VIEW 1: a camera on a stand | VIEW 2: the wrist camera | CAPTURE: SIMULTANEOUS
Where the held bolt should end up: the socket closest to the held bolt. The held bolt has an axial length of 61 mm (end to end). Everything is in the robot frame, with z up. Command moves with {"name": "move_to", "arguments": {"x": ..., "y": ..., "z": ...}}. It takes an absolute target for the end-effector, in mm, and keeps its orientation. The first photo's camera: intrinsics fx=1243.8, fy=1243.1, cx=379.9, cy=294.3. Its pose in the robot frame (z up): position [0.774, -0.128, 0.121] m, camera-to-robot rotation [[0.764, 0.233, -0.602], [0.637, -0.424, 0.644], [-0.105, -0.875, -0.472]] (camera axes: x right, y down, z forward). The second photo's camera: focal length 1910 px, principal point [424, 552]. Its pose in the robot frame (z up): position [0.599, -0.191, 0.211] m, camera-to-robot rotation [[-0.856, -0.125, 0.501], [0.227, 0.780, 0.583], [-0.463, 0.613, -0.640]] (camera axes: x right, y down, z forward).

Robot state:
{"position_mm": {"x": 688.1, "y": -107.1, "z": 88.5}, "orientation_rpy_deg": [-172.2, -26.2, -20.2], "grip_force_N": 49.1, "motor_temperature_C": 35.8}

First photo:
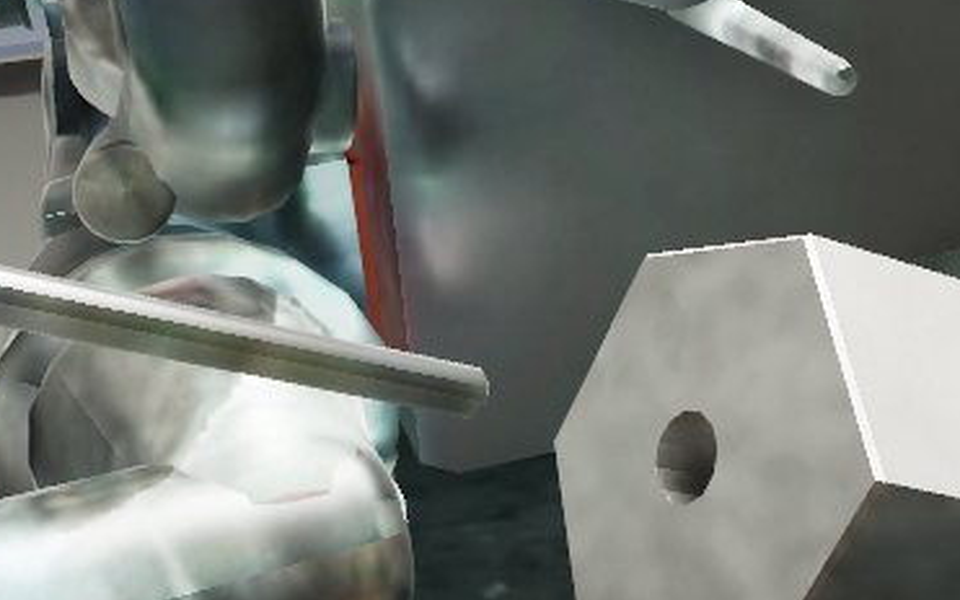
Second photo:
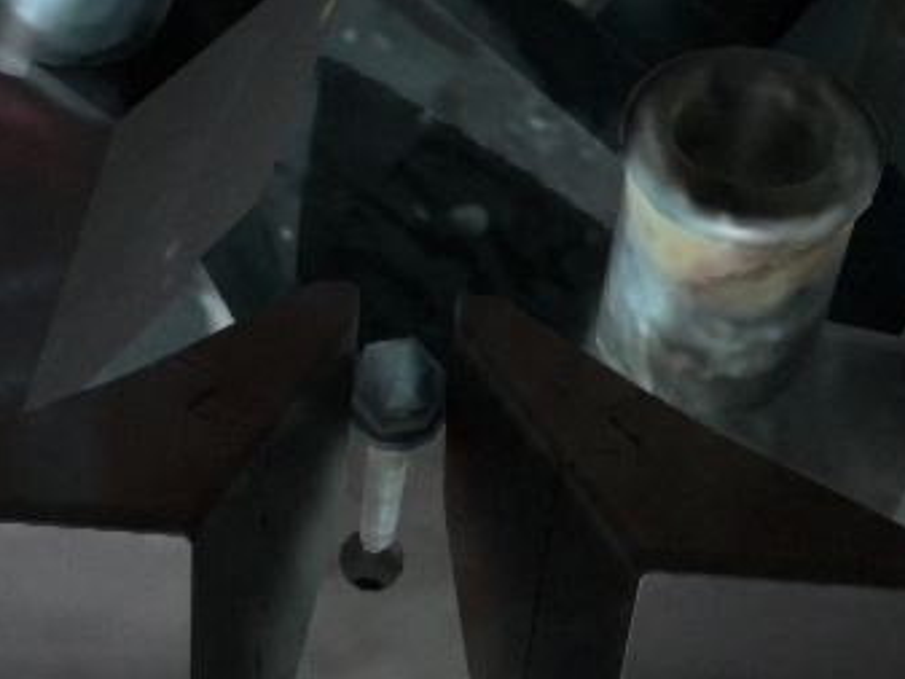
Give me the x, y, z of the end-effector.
{"x": 688.1, "y": -107.1, "z": 88.5}

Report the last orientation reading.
[-172.2, -26.2, -20.2]

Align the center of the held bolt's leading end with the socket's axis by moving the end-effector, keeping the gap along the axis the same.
{"name": "move_to", "arguments": {"x": 688.5, "y": -108.2, "z": 87.3}}

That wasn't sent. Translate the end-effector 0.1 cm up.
{"name": "move_to", "arguments": {"x": 688.1, "y": -107.1, "z": 89.5}}
